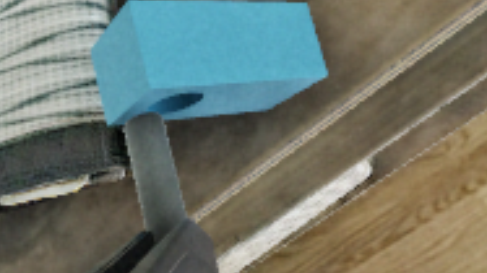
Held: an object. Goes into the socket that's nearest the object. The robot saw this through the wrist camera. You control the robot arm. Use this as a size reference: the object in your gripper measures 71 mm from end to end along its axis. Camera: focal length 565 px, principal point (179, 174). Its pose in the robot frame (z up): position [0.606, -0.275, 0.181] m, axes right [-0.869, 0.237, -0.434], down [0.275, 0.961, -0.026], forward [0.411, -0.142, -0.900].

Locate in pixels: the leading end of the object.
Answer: (141, 117)
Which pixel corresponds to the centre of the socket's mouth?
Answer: (174, 103)
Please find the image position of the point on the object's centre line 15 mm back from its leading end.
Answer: (154, 172)
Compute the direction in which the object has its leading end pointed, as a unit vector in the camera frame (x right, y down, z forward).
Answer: [-0.23, -0.96, 0.14]
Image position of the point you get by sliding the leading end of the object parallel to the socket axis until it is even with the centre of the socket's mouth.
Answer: (141, 115)
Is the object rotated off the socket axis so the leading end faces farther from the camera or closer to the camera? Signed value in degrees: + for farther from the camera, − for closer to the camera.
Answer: 0
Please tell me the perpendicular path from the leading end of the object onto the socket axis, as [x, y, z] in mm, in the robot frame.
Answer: [-9.8, 0.0, -0.6]
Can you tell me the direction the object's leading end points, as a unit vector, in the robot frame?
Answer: [-0.01, -1.00, 0.00]
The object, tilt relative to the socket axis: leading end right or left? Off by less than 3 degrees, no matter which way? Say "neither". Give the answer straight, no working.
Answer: neither
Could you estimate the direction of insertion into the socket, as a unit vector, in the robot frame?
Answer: [0.00, -1.00, 0.00]
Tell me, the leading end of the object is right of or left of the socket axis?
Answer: left
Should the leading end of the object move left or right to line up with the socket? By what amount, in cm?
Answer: 0.9 cm right
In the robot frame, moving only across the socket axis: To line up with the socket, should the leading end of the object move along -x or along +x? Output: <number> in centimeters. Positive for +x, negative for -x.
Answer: -1.0
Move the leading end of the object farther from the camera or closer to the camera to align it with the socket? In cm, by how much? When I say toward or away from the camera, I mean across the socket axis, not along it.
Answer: Unclear from this view: probably between 0.9 cm closer and 0.2 cm farther. I'd look again from closer, or from another side.
